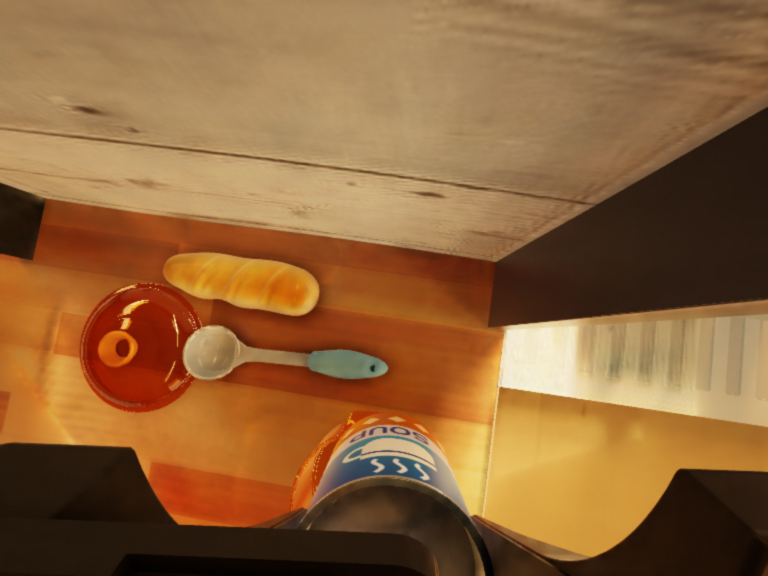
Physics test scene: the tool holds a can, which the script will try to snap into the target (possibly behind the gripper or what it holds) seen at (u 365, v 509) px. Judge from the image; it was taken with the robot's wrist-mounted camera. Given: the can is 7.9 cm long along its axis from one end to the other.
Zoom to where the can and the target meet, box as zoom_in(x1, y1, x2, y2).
zoom_in(250, 266, 560, 576)
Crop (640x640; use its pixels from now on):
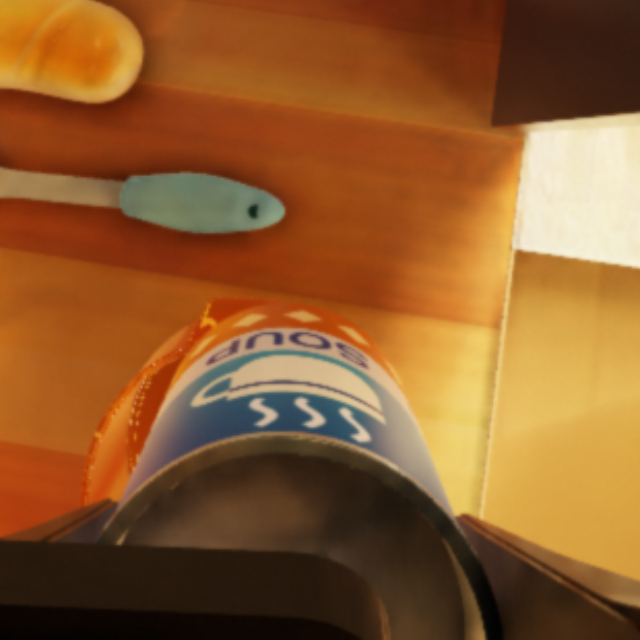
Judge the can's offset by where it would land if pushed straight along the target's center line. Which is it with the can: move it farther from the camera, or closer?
Move it farther from the camera, 21.2 mm.
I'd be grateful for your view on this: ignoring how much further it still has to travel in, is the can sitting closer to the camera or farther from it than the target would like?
closer
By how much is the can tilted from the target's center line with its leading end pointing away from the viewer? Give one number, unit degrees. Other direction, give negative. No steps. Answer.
0
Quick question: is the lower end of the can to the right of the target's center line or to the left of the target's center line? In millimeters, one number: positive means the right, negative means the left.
10.1
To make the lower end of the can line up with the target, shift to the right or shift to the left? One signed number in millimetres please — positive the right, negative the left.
-10.1
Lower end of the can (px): [286, 430]
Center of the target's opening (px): [238, 503]
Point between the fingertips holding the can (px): [279, 526]
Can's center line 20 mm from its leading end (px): [286, 469]
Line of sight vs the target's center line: 28°
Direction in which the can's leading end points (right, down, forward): [0.02, 0.08, 1.00]
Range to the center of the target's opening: 22.3 cm
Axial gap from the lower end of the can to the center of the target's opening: 2.5 mm
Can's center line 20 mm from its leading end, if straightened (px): [284, 469]
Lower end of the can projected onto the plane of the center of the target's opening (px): [287, 426]
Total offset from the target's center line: 23.5 mm
